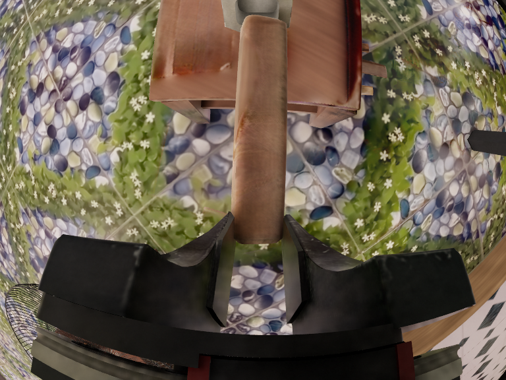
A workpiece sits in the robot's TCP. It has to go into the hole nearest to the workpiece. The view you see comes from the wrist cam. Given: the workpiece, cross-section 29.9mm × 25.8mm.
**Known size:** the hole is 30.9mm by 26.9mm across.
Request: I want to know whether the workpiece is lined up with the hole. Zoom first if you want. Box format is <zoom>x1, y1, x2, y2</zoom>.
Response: <zoom>120, 0, 330, 210</zoom>
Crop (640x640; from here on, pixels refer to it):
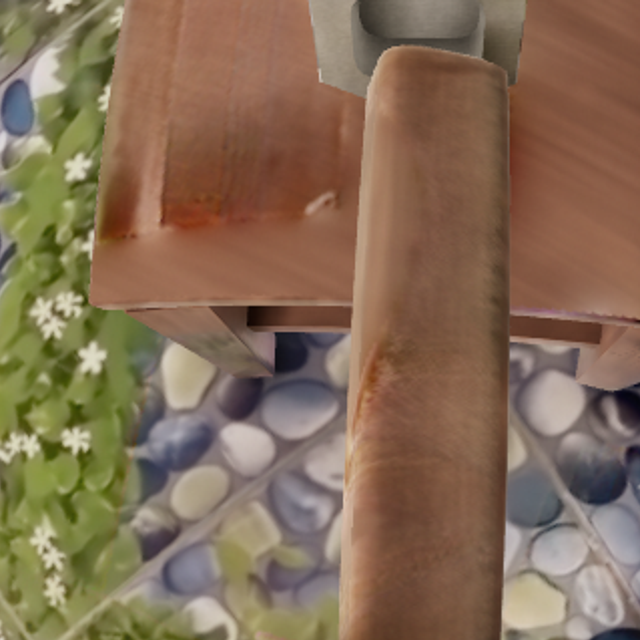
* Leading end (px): (435, 76)
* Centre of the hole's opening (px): (417, 37)
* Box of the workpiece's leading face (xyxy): [369, 36, 507, 113]
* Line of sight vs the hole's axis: 35 degrees
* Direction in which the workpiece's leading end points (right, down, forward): [0.03, -1.00, -0.01]
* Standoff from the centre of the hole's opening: 8.4 mm
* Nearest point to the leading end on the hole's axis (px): (417, 56)
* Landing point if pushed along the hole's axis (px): (435, 57)
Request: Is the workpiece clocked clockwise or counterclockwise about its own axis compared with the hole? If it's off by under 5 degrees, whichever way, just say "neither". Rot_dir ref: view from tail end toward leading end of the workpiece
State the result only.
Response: Clockwise
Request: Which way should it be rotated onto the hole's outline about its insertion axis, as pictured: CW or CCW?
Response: CCW
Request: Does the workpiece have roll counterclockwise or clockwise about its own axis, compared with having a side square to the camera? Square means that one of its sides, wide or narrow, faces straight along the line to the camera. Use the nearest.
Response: Clockwise
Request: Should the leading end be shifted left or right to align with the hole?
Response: Left
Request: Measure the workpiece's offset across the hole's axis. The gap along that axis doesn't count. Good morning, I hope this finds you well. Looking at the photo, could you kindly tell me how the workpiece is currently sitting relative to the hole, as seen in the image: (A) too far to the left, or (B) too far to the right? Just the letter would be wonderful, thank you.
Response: B
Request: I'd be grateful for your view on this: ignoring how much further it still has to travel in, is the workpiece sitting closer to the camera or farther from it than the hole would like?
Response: farther
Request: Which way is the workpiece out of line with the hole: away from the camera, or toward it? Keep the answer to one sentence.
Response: It is out of line away from the camera.
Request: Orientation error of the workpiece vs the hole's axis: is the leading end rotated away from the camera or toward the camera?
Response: Toward
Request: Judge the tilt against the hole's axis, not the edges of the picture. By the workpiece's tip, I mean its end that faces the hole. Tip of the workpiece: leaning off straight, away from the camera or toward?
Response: Toward
